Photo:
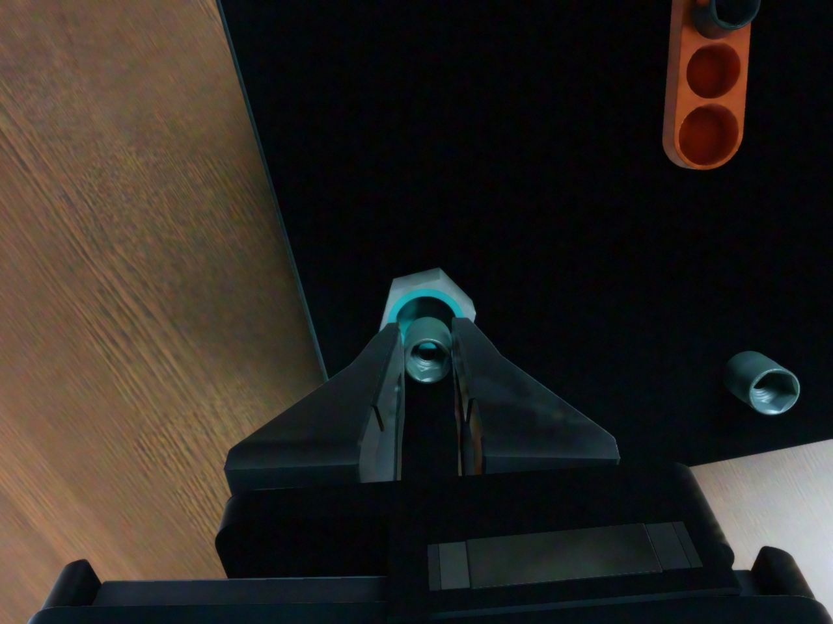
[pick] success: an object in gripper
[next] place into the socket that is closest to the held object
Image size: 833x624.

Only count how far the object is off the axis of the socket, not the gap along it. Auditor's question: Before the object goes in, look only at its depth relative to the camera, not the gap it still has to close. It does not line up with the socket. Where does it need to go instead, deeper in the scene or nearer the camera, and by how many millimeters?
Nearer the camera, 3 mm
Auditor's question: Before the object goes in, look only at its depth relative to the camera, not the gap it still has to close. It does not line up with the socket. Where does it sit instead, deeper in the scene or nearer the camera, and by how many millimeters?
Deeper in the scene, 3 mm
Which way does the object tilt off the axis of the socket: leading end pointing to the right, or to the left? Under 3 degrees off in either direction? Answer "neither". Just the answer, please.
neither
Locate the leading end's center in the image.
(427, 338)
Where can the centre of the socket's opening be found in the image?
(426, 326)
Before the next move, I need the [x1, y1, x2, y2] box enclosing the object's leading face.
[404, 316, 450, 360]
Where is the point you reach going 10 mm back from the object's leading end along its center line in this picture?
(427, 350)
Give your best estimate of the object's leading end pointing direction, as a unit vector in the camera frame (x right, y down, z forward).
[0.02, -0.29, 0.96]
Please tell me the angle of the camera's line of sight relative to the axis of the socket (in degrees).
16
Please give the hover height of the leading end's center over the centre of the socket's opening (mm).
1
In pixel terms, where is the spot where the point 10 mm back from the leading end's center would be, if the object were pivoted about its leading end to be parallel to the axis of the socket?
(427, 348)
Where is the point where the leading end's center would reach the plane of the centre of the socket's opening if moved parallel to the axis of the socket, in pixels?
(427, 337)
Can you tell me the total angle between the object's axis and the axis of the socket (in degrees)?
3
